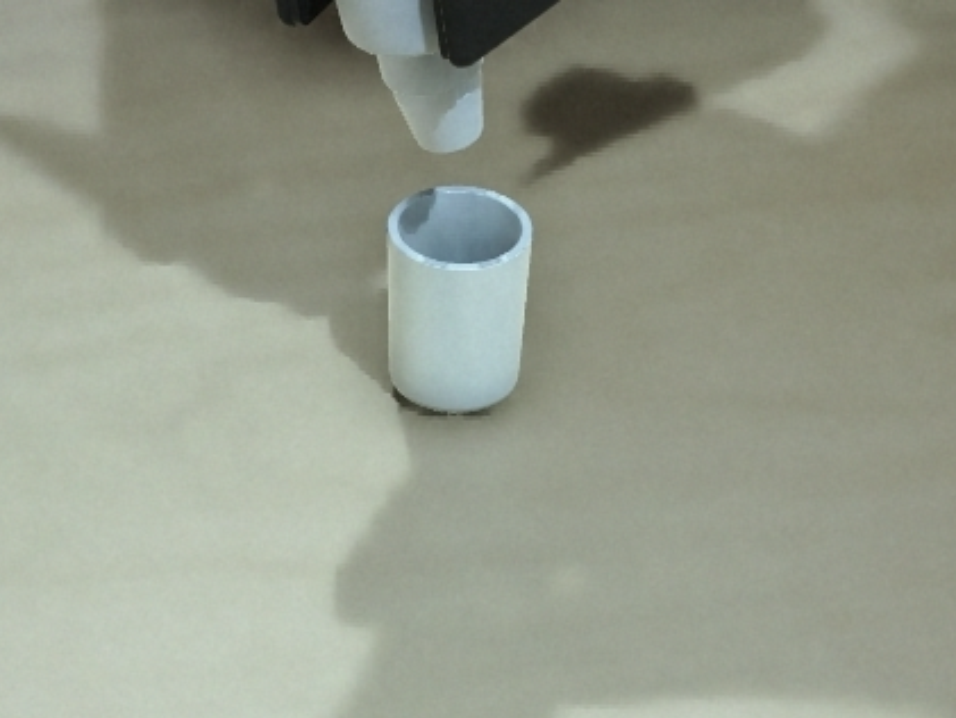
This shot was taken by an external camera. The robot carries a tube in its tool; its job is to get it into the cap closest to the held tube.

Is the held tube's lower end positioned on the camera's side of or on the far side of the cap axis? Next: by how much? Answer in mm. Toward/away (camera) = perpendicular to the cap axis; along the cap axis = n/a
2.3 mm to the camera's side

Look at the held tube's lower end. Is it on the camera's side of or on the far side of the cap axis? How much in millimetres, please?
2.3 mm to the camera's side

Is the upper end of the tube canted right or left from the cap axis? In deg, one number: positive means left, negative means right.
13

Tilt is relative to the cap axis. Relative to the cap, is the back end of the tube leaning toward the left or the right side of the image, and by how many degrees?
Toward the left side, 13 degrees

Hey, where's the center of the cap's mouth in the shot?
[459, 227]

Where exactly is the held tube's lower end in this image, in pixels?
[451, 137]

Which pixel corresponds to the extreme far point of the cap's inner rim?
[460, 191]

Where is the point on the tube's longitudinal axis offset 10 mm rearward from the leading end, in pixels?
[430, 57]

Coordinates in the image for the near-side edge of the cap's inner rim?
[458, 263]

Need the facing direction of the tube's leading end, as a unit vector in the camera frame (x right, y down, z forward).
[0.21, 0.75, 0.63]

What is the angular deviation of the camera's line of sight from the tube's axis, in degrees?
56

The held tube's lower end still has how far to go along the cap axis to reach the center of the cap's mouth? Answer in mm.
12.7 mm

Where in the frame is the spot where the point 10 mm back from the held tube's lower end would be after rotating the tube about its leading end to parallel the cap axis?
[453, 54]

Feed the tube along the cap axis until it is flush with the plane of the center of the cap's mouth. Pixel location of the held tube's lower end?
[448, 239]

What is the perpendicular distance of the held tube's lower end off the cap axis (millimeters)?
2.6
